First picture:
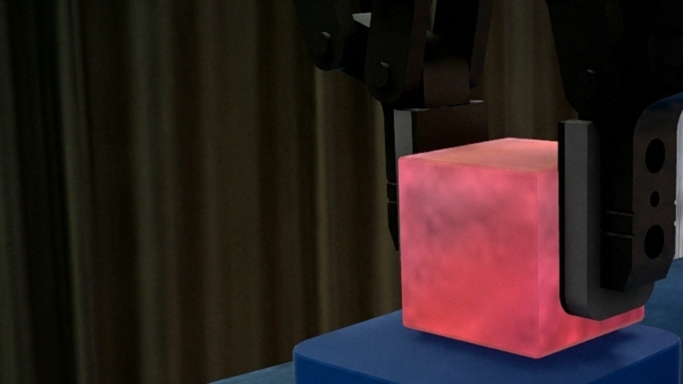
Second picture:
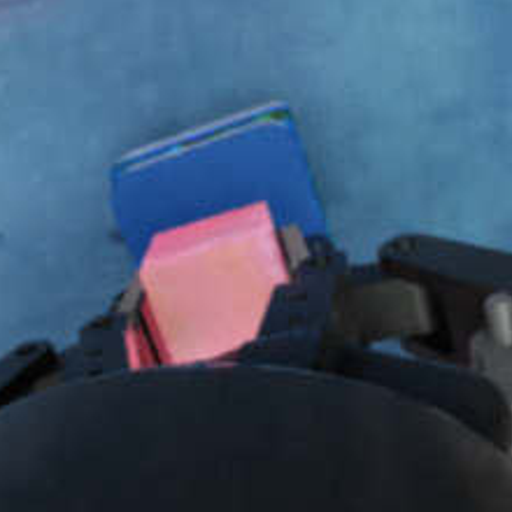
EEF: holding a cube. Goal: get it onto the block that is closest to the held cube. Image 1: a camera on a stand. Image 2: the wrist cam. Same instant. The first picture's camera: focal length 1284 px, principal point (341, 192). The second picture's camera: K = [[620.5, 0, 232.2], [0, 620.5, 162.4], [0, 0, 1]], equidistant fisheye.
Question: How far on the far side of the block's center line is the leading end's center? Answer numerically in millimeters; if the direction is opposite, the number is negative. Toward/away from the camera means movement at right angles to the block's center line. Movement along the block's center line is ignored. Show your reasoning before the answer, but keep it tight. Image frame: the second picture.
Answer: The second picture: leading end at (226, 270), block at (227, 241)
The first picture: leading end at (522, 324), block at (486, 342)
Let g be the gap along the axis, d the offset away from the second picture's camera, and s the offset to the right in the second picture
s ≈ 0.4 mm
In the second picture it looks 9.1 mm out along the axis: 0.27 g + 0.96 d = 9.1
In the first picture it looks 3.7 mm out along the axis: 0.96 g + 0.14 d + 0.26 s = 3.7
Solving: g = 2.5 mm, d = 8.8 mm
Final answer: 8.8

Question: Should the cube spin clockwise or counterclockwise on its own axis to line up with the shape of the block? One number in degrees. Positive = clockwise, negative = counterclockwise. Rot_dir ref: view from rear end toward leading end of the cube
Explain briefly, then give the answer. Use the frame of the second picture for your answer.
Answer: Across its leading end, its midline runs from (172, 286) to (281, 253)
Matched to the block, that would run from (173, 288) to (281, 252)
So it's rolled about 2° clockwise
Final answer: -2
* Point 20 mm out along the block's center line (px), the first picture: (484, 245)
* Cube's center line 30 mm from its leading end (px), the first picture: (521, 179)
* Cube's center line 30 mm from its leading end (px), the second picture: (226, 307)
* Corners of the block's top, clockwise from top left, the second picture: (100, 181), (289, 114), (349, 296), (170, 353)
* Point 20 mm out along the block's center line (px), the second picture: (226, 260)
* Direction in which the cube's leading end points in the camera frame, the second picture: [0.00, -0.15, 0.99]
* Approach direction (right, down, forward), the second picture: [0.01, -0.15, 0.99]
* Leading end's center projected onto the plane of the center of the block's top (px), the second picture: (226, 268)
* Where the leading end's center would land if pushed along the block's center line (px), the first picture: (523, 335)
